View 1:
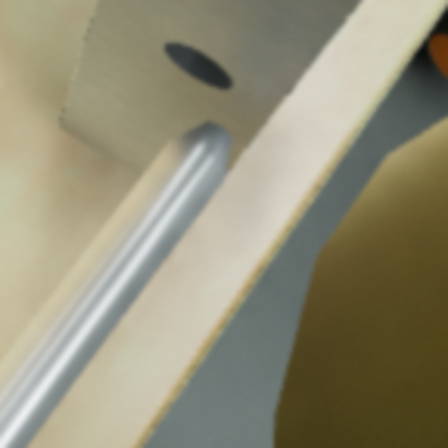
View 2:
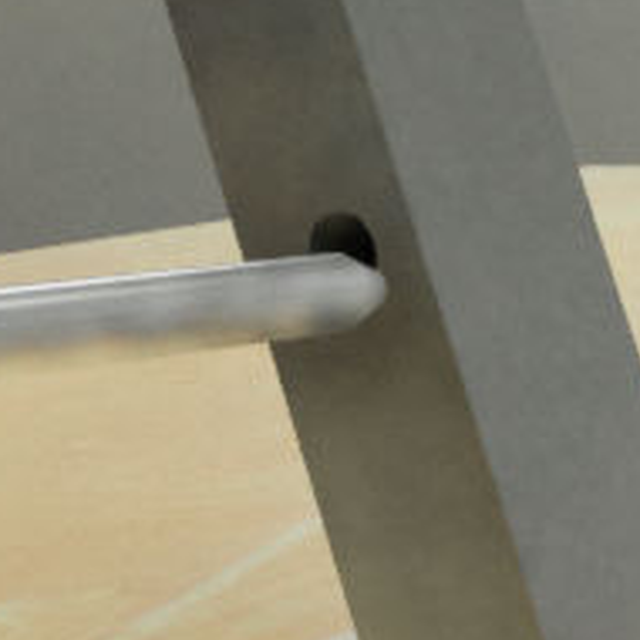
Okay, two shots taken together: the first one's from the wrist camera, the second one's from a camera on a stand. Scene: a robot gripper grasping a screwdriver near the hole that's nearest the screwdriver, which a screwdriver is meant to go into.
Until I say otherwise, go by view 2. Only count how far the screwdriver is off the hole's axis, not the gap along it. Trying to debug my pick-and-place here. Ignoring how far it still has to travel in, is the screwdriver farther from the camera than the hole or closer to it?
Closer
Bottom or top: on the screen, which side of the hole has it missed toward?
bottom
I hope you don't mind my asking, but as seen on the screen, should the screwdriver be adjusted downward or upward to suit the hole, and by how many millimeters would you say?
Upward, 3.3 mm
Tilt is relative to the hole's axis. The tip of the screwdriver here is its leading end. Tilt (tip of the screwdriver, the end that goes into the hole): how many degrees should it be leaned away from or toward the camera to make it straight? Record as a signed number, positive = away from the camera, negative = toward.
5°
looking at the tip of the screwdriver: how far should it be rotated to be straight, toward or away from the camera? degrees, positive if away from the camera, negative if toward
+5°
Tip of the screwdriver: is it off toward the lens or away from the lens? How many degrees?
Toward the lens, 5°
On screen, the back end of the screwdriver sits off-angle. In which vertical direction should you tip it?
Down
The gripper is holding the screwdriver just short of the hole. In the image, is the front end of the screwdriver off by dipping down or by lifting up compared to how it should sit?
down
